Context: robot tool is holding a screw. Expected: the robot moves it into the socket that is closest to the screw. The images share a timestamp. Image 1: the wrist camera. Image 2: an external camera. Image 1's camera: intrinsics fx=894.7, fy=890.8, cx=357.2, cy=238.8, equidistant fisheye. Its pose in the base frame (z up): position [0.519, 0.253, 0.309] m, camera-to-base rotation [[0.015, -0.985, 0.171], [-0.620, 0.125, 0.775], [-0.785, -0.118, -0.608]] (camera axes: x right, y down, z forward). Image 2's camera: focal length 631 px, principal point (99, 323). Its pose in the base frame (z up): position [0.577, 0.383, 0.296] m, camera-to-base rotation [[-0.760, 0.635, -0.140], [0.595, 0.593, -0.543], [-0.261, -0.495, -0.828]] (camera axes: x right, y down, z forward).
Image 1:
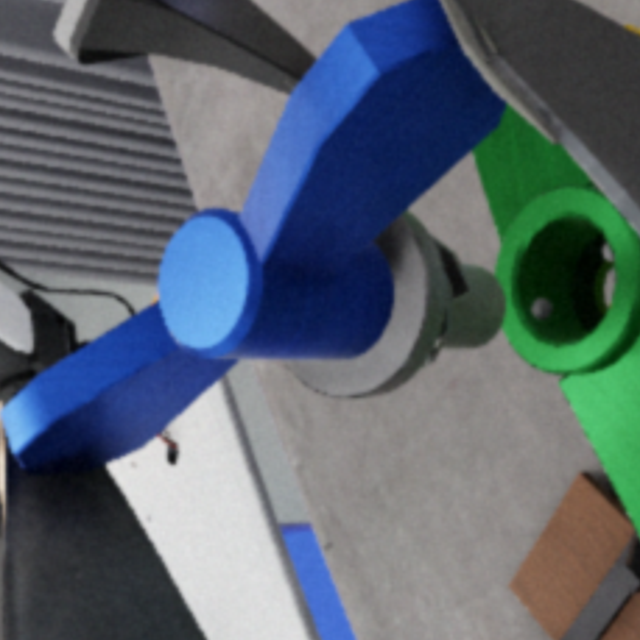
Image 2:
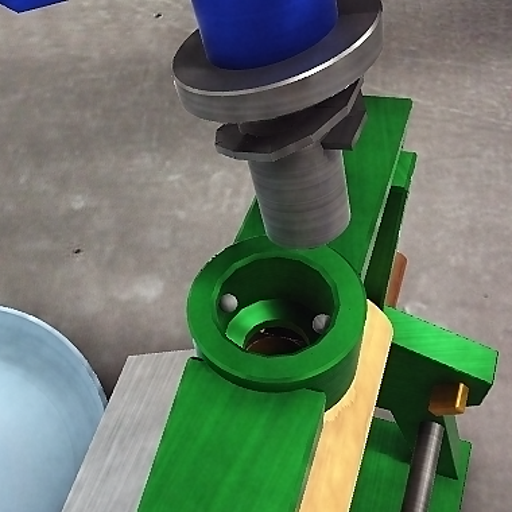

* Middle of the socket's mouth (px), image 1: (561, 278)
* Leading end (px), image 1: (474, 307)
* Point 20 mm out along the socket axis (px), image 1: (471, 266)
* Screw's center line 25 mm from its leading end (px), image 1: (369, 298)
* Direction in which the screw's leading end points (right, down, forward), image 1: [0.61, 0.11, 0.78]
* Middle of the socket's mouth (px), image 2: (273, 302)
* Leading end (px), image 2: (308, 228)
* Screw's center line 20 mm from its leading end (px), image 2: (285, 111)
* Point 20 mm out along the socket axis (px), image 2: (269, 230)
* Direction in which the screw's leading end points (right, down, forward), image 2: [0.37, 0.65, 0.67]
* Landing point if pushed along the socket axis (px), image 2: (307, 290)
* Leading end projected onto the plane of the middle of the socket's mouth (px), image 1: (549, 314)
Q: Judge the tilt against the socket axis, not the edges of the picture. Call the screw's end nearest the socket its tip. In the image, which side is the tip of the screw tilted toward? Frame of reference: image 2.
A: Right
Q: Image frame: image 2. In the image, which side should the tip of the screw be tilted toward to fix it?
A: Left
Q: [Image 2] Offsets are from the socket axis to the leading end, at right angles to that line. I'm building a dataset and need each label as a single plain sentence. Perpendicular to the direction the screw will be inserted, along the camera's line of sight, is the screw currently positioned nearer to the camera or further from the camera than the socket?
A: It is positioned further from the camera.
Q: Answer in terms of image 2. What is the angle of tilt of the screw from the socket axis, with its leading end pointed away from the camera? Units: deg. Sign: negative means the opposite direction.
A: -11
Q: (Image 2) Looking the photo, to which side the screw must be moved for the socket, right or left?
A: Left
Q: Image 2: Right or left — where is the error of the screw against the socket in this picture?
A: Right
